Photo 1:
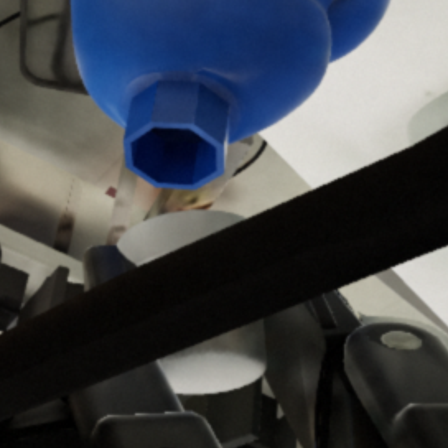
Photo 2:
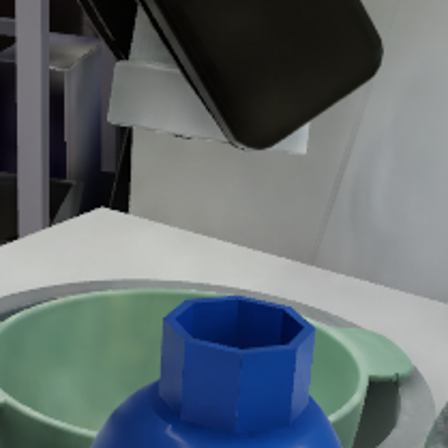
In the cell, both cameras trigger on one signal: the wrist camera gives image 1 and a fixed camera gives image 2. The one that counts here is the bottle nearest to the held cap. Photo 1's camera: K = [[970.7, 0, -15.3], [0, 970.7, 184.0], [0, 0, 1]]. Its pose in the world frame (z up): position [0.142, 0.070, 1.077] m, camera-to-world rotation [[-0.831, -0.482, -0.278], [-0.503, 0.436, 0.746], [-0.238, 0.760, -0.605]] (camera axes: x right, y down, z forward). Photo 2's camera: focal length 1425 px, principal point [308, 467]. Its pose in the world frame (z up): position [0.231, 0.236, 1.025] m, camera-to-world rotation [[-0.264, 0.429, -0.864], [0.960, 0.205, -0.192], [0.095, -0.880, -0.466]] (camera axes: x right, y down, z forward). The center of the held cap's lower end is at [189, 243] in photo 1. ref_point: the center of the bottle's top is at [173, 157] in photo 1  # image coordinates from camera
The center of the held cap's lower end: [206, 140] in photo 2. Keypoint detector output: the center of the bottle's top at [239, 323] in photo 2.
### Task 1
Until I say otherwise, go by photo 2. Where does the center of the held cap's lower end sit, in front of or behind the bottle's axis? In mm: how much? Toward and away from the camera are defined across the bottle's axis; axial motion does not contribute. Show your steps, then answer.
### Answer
Photo 2: leading end at [206, 140], bottle at [239, 323]
Photo 1: leading end at [189, 243], bottle at [173, 157]
Let g be the gap along the axis, d the offset away from photo 2's camera, and s the offset to the right in photo 2
s ≈ -5.9 mm
In photo 2 it looks 22.4 mm out along the axis: 0.93 g + 0.38 d + 0.01 s = 22.4
In photo 1 it looks 4.9 mm across the axis (right is positive): 0.96 d - 0.29 s = 4.9
Solving: g = 22.8 mm, d = 3.3 mm
=> behind, 3.3 mm
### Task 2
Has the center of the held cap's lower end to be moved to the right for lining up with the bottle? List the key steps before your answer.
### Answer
Leading end at [206, 140], bottle at [239, 323]
Gap along the axis ≈ 22.9 mm
Pushed straight on, it lands at [196, 310]
Its miss has a component of 44.4 px to the left
Scale that way ≈ 7.56 px/mm
Offset = 44.4 / 7.56 = 5.9 mm
=> yes
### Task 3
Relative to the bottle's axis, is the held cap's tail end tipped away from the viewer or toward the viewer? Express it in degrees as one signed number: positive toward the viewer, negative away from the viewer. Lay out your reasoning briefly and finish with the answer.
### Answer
If it were straight, the held cap would be seen about 75° from end-on
It's seen about 90° from end-on
Its tail end leans 90 - 75 = 15° away from the viewer, so its leading end points toward the viewer
=> -15
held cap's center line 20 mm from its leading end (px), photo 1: [204, 354]
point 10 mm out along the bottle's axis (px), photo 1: [167, 197]
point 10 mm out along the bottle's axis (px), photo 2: [245, 250]
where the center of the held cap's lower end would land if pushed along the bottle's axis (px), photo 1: [203, 144]
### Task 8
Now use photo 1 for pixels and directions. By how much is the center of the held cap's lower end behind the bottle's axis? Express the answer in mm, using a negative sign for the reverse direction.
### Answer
-4.6
